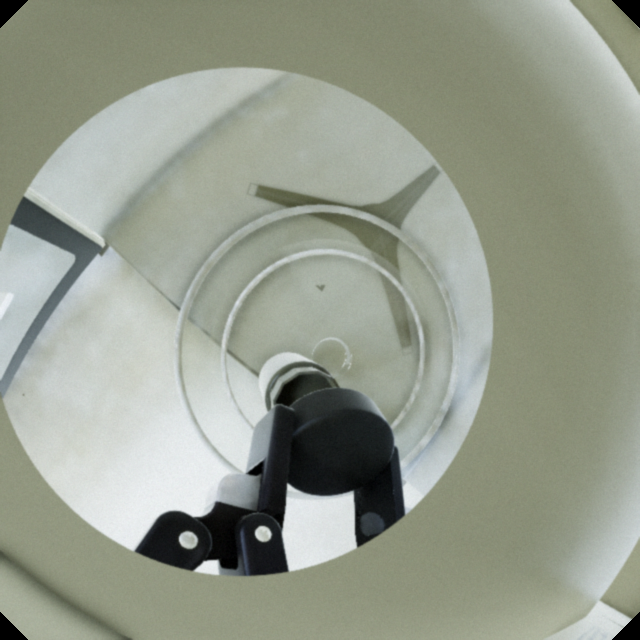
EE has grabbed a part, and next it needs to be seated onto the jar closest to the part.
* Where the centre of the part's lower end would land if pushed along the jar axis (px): (309, 409)
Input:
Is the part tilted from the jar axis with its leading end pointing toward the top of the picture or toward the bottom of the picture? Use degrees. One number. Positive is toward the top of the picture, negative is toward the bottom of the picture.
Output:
18
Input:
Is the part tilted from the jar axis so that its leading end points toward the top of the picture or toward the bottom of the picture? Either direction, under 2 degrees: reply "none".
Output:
Up
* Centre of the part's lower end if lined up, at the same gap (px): (328, 428)
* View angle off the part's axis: 41 degrees
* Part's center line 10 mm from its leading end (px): (334, 447)
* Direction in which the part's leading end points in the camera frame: [-0.20, -0.30, 0.93]
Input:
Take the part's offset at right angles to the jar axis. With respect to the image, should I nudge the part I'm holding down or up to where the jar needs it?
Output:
up
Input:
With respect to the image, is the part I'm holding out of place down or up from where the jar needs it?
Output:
down
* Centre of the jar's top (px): (309, 406)
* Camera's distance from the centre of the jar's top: 15.1 cm
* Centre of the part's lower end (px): (328, 431)
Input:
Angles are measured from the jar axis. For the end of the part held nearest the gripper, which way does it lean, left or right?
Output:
left
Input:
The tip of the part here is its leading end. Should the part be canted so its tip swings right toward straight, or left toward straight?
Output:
Left
